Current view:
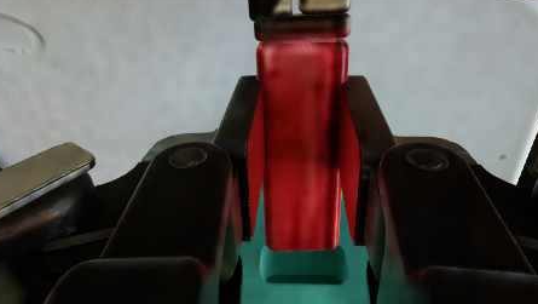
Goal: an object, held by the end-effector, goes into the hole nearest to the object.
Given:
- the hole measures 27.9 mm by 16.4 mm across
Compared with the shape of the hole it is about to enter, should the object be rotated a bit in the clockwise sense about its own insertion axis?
Yes

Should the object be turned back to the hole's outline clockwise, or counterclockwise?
clockwise

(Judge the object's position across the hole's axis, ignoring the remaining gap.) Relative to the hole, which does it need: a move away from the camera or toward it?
away

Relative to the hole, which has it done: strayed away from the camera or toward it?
toward

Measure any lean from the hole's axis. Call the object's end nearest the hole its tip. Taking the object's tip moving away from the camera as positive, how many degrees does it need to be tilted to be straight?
8°

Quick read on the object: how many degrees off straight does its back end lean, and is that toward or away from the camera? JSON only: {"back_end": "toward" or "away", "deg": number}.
{"back_end": "away", "deg": 8}

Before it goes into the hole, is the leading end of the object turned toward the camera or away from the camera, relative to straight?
toward
